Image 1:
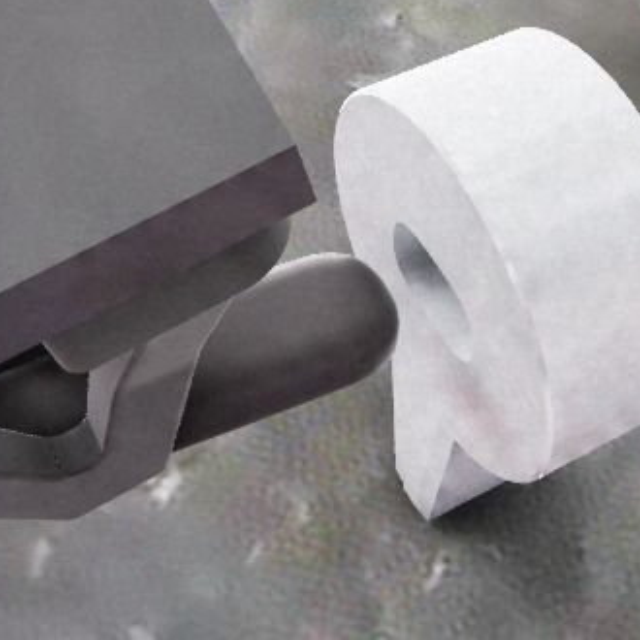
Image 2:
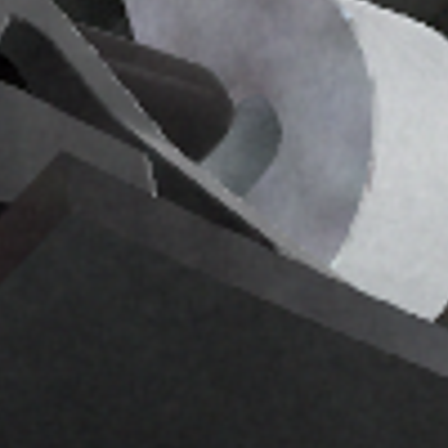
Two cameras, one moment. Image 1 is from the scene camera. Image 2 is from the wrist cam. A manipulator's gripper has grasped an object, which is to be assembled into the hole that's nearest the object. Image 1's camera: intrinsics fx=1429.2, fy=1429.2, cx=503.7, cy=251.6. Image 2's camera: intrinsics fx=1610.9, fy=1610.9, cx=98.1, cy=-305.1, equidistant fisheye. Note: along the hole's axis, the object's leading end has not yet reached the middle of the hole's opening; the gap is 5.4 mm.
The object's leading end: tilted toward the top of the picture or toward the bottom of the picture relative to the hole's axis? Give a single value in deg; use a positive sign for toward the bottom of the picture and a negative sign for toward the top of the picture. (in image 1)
3
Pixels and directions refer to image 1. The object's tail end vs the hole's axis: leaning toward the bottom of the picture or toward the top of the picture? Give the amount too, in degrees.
up, 3°
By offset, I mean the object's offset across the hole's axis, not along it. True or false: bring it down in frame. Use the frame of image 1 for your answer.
True
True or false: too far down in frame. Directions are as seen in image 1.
False
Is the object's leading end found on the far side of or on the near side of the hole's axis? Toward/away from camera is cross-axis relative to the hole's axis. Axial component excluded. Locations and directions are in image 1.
far side
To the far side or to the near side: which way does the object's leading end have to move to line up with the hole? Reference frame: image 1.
near side
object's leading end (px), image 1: [388, 297]
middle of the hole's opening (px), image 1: [432, 291]
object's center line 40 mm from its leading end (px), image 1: [105, 403]
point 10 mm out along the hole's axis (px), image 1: [367, 320]
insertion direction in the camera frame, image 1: [0.85, -0.38, 0.37]
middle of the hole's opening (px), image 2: [231, 159]
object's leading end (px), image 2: [212, 134]
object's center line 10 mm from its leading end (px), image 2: [163, 119]
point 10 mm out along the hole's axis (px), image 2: [180, 145]
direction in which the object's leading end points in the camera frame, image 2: [0.74, 0.39, 0.54]
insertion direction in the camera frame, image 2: [0.78, 0.38, 0.50]
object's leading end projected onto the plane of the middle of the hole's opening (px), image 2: [239, 142]
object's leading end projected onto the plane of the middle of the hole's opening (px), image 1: [422, 282]
